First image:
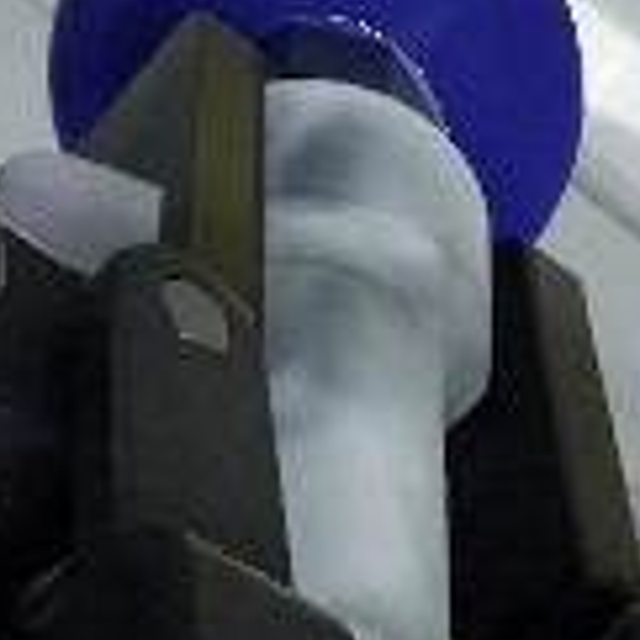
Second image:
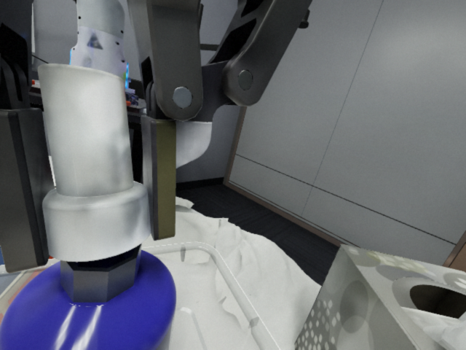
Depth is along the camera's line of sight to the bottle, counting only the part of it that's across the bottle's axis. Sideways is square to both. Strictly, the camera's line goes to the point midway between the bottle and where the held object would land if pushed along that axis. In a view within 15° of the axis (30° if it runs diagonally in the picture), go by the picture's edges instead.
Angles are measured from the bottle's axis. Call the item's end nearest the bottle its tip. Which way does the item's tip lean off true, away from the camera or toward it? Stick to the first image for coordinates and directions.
Toward
